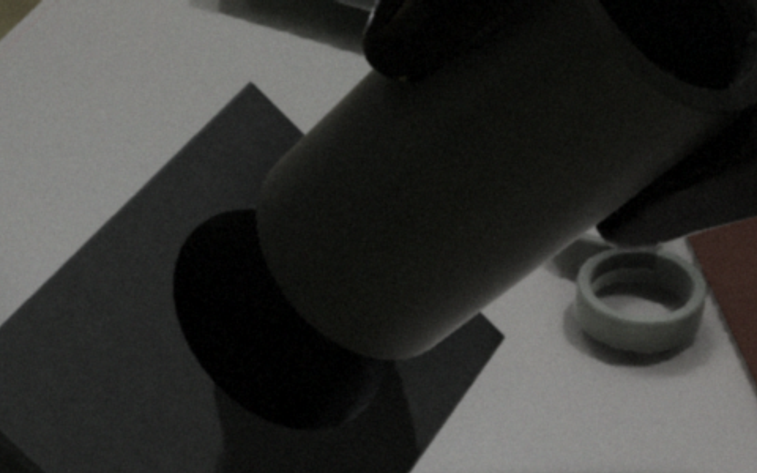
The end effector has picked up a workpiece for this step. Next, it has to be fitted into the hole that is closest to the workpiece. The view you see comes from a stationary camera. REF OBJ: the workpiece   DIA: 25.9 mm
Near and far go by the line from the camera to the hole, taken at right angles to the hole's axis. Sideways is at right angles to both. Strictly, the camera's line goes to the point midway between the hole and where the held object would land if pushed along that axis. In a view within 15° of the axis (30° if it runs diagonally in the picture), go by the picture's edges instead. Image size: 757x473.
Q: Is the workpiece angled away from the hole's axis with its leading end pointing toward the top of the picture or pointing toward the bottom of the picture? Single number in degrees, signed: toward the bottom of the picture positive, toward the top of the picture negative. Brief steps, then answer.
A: Leading end at (357, 253)
30 mm back along its center line: (529, 106)
If it were straight, that would be at (527, 103)
The difference has a component of 3.5 px toward the bottom of the picture
At about 10.43 px/mm, that's 3.5 / 10.43 = 0.3 mm
Its back end leans asin(0.3 / 30) = 1° that way, so its leading end points toward the top of the picture
=> -1
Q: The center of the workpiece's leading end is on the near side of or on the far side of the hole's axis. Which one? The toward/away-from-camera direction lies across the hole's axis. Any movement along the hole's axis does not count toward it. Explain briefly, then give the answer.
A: Leading end at (357, 253), hole at (282, 317)
Gap along the axis ≈ 13.0 mm
Pushed straight in, it lands at (295, 308)
Its miss has a component of 16.0 px to the far side
Scale that way ≈ 6.41 px/mm
Offset = 16.0 / 6.41 = 2.5 mm
=> Far side
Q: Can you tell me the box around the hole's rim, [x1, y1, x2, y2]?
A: [173, 209, 384, 430]
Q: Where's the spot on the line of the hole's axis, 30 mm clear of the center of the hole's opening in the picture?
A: (435, 182)
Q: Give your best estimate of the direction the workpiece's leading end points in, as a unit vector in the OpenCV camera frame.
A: [-0.55, 0.37, 0.75]
